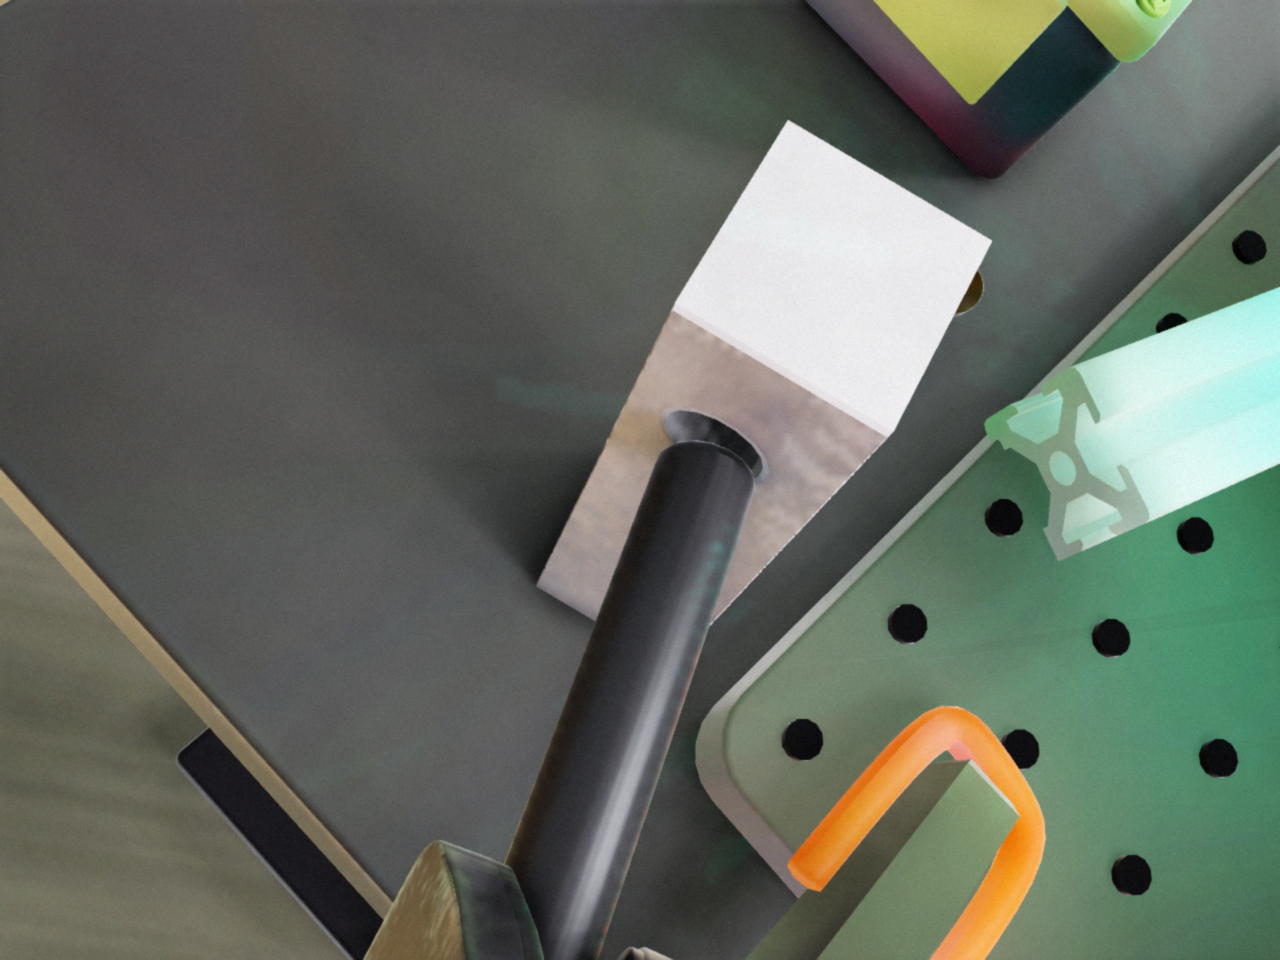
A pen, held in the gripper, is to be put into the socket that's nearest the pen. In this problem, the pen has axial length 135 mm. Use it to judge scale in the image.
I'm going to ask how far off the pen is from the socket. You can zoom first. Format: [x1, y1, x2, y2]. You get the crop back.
[430, 290, 880, 740]
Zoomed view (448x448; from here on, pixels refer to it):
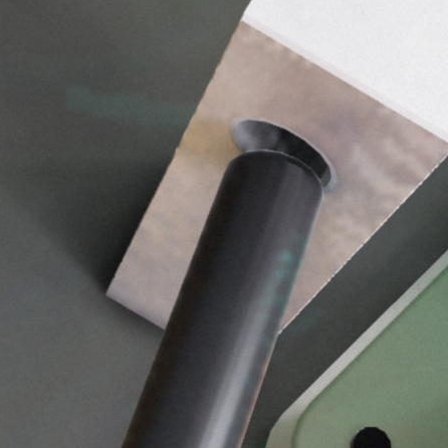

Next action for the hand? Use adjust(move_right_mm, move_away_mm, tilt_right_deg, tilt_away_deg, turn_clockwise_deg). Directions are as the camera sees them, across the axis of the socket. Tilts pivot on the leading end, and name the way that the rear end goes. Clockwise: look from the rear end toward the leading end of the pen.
adjust(-0.6, -2.1, -9, 6, 0)

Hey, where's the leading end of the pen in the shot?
(279, 171)

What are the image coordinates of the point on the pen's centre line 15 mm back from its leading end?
(237, 288)

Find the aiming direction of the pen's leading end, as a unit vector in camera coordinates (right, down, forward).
[0.31, -0.81, 0.50]

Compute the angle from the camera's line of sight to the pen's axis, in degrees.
59

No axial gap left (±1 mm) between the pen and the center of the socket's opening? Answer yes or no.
Yes

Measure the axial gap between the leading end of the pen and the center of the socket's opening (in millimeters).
0.9

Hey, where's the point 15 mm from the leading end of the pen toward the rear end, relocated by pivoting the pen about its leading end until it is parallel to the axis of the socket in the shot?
(214, 284)

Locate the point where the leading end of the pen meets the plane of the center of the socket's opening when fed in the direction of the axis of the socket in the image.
(282, 165)
